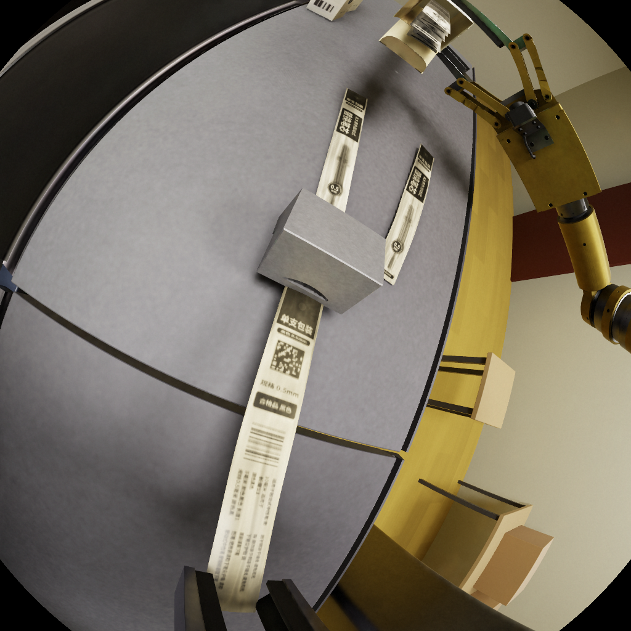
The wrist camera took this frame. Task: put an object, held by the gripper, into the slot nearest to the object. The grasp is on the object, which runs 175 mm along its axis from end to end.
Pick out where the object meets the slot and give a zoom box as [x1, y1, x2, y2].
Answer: [180, 260, 400, 480]
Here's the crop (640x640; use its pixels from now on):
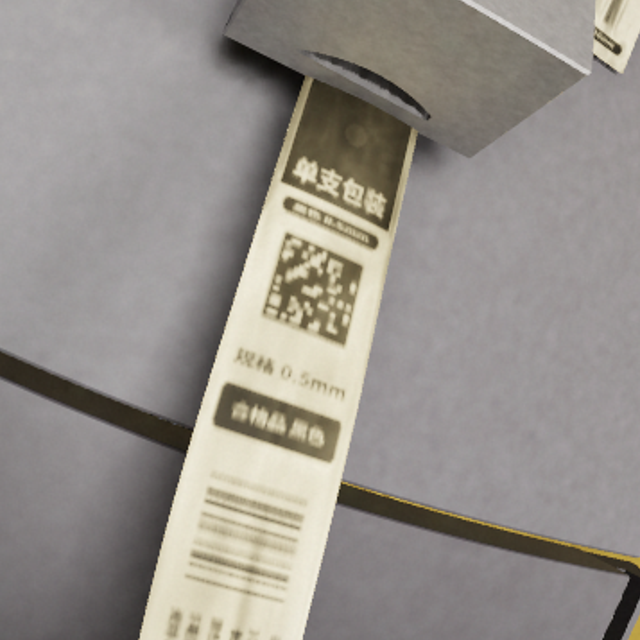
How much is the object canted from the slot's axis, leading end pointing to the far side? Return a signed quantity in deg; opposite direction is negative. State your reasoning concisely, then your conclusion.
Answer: Leading end at (364, 102)
50 mm back along its center line: (304, 329)
If it were straight, that would be at (300, 330)
The difference has a component of 2.2 px to the near side
At about 1.85 px/mm, that's 2.2 / 1.85 = 1.2 mm
Its tail end leans asin(1.2 / 50) = 1° that way, so its leading end points to the far side
Answer: 1
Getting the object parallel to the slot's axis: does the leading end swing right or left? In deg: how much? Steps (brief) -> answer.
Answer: Leading end at (364, 102)
50 mm back along its center line: (304, 329)
If it were straight, that would be at (300, 330)
The difference has a component of 3.8 px right
At about 5.82 px/mm, that's 3.8 / 5.82 = 0.7 mm
Its tail end leans asin(0.7 / 50) = 1° that way, so its leading end points left
Answer: Right, 1°
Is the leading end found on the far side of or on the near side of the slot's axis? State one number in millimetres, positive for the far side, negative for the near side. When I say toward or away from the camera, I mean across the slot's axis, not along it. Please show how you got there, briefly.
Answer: Leading end at (364, 102), slot at (369, 79)
Gap along the axis ≈ 1.1 mm
Pushed straight in, it lands at (365, 98)
Its miss has a component of 18.8 px to the far side
Scale that way ≈ 2.98 px/mm
Offset = 18.8 / 2.98 = 6.3 mm
Answer: 6.3
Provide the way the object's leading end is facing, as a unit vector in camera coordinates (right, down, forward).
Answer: [0.19, -0.81, 0.55]
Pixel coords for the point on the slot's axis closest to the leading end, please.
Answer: (368, 84)
